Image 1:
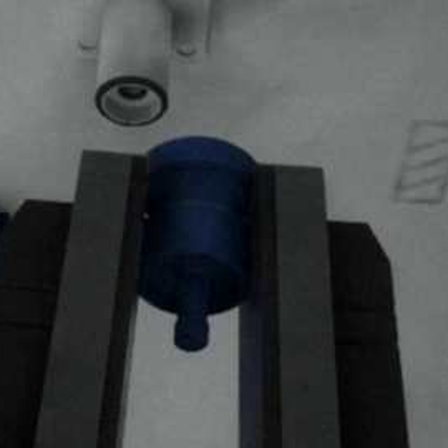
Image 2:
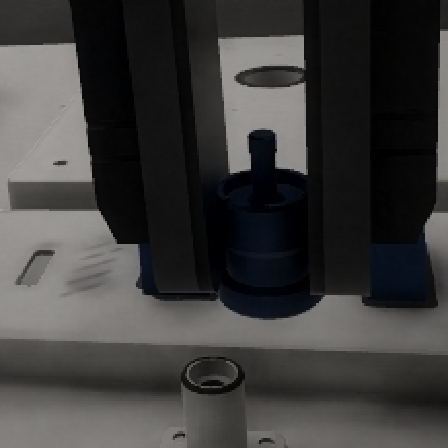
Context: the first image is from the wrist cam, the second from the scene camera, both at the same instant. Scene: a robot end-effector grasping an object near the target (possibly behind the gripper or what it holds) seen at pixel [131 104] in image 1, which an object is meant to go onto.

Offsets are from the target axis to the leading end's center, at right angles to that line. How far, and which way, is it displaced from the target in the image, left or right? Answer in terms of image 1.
7.9 mm right
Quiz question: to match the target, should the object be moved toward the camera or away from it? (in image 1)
Away from it
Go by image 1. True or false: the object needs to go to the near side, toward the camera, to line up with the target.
False
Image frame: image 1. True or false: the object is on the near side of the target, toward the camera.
True
